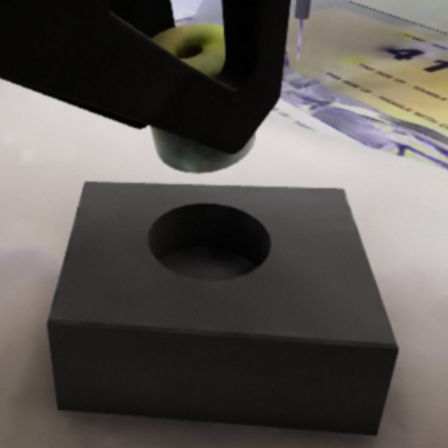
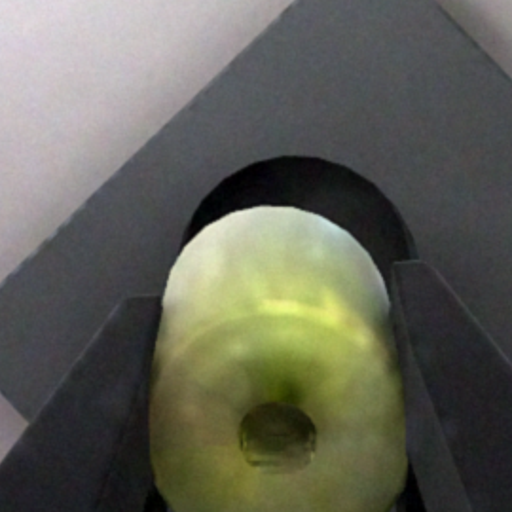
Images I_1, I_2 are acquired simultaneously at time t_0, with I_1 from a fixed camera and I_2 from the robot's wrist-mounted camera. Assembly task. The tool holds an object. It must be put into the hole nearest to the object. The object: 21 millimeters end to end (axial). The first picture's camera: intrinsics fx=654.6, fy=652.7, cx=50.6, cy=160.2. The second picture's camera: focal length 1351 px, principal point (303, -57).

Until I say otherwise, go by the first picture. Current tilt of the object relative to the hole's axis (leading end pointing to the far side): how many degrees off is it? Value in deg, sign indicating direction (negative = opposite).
+9

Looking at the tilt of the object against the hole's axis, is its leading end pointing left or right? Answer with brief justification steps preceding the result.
Leading end at (204, 139)
20 mm back along its center line: (190, 52)
If it were straight, that would be at (207, 43)
The difference has a component of 17.1 px left
At about 5.69 px/mm, that's 17.1 / 5.69 = 3.0 mm
Its back end leans asin(3.0 / 20) = 9° that way, so its leading end points right
Answer: right

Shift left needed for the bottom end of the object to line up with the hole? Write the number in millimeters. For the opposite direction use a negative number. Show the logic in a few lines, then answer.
Leading end at (204, 139), hole at (208, 238)
Gap along the axis ≈ 23.1 mm
Pushed straight in, it lands at (201, 233)
Its miss has a component of 7.2 px left
Scale that way ≈ 4.82 px/mm
Offset = 7.2 / 4.82 = 1.5 mm
Answer: -1.5

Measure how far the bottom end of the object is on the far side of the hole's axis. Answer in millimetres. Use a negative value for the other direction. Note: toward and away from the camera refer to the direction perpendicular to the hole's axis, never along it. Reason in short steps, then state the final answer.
Leading end at (204, 139), hole at (208, 238)
Gap along the axis ≈ 23.1 mm
Pushed straight in, it lands at (201, 233)
Its miss has a component of 5.3 px to the far side
Scale that way ≈ 2.85 px/mm
Offset = 5.3 / 2.85 = 1.9 mm
Answer: +1.9
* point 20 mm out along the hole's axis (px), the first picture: (211, 157)
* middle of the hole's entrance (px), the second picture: (299, 283)
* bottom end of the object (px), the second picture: (277, 317)
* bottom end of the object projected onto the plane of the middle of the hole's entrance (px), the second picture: (276, 279)
